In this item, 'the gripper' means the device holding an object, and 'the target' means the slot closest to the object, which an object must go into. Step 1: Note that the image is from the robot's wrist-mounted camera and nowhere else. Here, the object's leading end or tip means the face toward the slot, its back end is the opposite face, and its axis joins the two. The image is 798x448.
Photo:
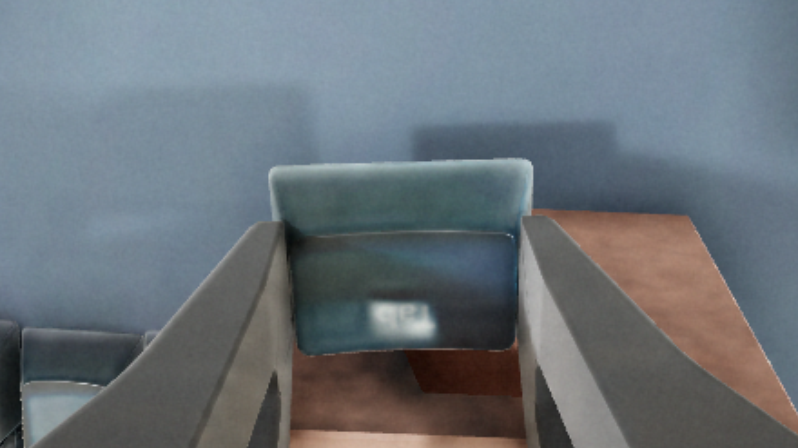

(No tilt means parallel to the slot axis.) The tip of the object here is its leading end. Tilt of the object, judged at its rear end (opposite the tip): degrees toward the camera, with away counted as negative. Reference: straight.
3°

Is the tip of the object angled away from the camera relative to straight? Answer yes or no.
yes

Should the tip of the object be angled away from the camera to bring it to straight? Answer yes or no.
no

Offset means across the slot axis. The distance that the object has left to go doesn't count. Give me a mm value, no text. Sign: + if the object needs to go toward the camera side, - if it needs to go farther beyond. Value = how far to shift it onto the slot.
-4

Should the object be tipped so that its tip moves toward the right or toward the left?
Its tip should move toward the left.

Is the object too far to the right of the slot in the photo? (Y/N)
N

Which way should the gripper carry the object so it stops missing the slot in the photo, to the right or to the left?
It should carry it to the right.
